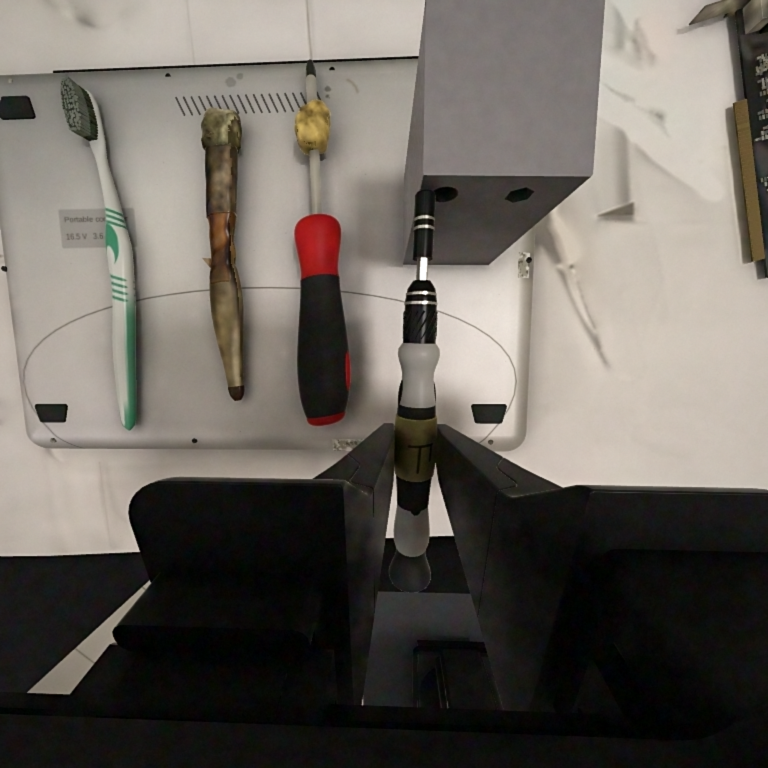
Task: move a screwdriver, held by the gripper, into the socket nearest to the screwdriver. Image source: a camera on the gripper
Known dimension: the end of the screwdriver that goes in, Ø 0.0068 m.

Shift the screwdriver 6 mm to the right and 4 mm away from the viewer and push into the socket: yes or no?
No. Swing the screwdriver's back end 4.4° toward the viewer, pivoting on its leading end. Then make that move, and guide it straight in.
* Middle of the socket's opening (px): (444, 194)
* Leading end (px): (425, 194)
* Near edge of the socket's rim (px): (444, 187)
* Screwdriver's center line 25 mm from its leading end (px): (421, 276)
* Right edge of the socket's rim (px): (457, 193)
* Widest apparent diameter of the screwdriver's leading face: 21 px
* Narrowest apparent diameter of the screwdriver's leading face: 10 px
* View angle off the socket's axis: 62.2°
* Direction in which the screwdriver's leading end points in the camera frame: [0.02, -0.98, -0.17]
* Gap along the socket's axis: 2 mm
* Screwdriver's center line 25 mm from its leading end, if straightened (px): (423, 275)
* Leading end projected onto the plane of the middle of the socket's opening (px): (425, 188)
